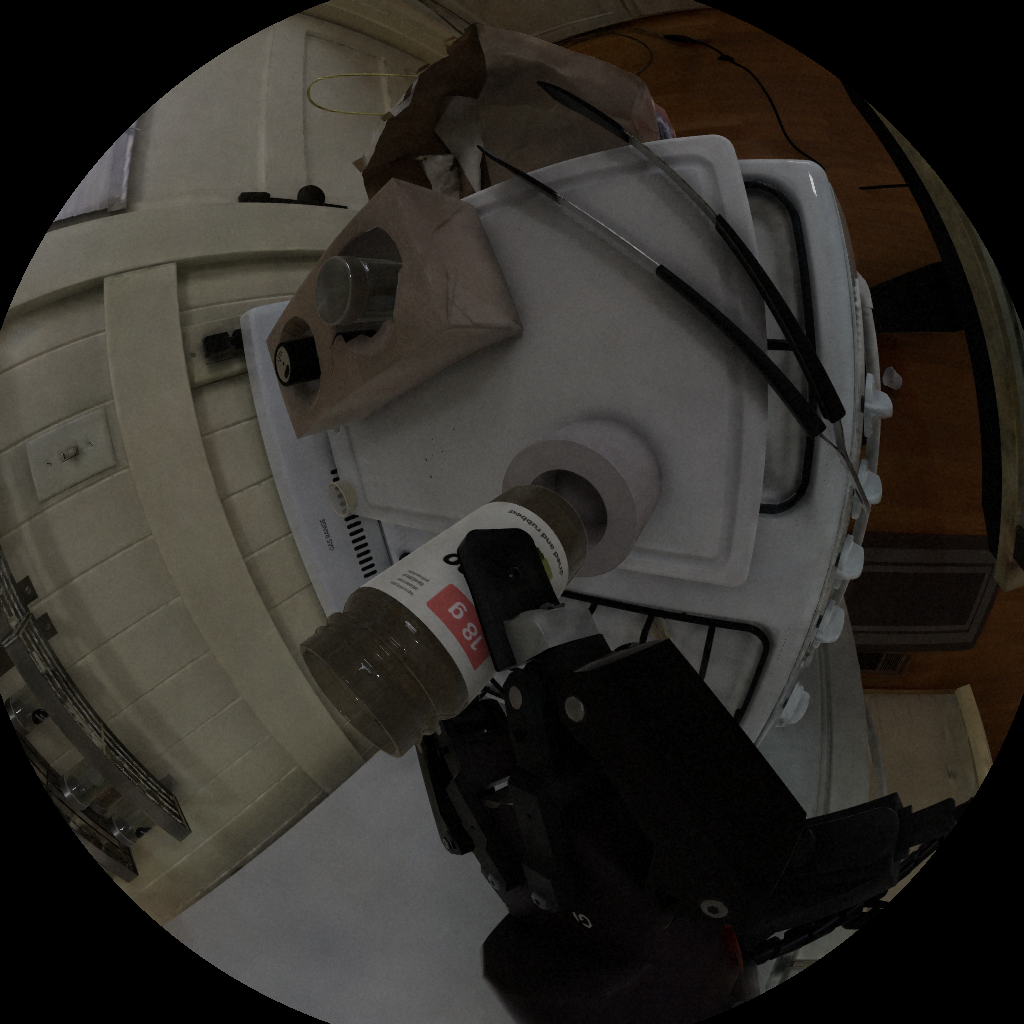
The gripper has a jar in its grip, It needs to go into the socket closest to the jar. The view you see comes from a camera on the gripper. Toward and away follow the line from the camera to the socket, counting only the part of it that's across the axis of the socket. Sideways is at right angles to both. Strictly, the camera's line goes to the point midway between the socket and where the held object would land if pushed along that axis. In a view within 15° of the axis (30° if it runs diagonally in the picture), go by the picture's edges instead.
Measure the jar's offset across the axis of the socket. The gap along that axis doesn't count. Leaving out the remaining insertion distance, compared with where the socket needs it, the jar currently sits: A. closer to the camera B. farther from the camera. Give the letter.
A
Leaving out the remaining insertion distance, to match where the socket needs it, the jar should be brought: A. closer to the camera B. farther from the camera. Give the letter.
B
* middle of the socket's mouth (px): [564, 512]
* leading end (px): [539, 533]
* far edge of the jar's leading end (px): [512, 558]
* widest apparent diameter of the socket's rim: 90 px
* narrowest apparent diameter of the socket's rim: 73 px
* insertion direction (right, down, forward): [0.54, -0.39, 0.75]
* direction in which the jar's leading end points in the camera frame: [0.53, -0.40, 0.75]
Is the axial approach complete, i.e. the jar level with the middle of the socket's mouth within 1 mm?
no
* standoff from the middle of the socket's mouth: 44.2 mm
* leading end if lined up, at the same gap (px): [521, 552]
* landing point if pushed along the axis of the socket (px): [581, 495]
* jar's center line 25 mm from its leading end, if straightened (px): [507, 562]
